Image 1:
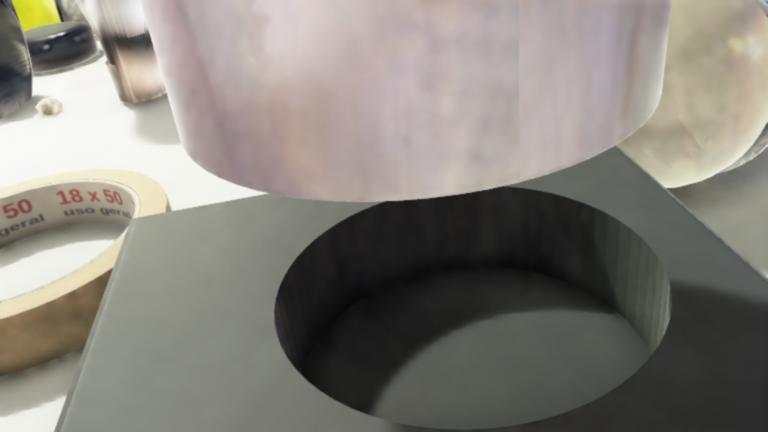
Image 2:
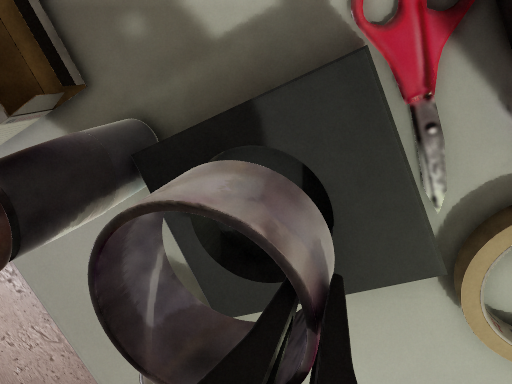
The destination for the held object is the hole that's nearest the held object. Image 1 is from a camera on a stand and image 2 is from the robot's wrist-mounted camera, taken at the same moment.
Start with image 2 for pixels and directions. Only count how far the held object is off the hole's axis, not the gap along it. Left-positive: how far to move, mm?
4.8 mm

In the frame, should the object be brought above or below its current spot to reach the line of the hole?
Below
